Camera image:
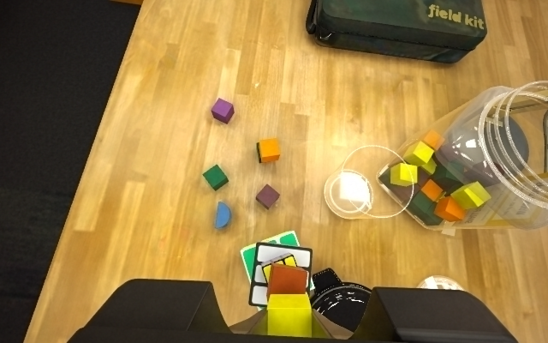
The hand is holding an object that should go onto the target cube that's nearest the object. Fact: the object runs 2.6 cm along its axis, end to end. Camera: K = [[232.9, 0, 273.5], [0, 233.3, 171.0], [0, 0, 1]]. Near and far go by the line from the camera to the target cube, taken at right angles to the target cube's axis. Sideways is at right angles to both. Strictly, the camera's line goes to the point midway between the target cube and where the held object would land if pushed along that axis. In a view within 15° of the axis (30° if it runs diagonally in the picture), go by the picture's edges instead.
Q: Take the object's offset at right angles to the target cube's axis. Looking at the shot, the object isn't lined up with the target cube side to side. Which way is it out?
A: Left

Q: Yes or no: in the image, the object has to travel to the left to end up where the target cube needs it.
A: No

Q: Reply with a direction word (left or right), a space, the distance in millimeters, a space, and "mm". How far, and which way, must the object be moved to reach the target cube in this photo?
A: right 7.4 mm

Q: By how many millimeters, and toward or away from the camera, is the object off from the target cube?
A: 12.7 mm away from the camera.

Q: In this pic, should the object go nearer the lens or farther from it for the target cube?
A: Nearer

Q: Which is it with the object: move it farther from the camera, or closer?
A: Move it closer to the camera, 12.7 mm.

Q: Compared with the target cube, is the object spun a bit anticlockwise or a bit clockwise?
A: anticlockwise

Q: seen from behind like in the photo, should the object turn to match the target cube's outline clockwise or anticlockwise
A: clockwise

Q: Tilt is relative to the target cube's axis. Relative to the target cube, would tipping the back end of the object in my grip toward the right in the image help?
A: Yes

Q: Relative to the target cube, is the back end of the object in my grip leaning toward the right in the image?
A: No
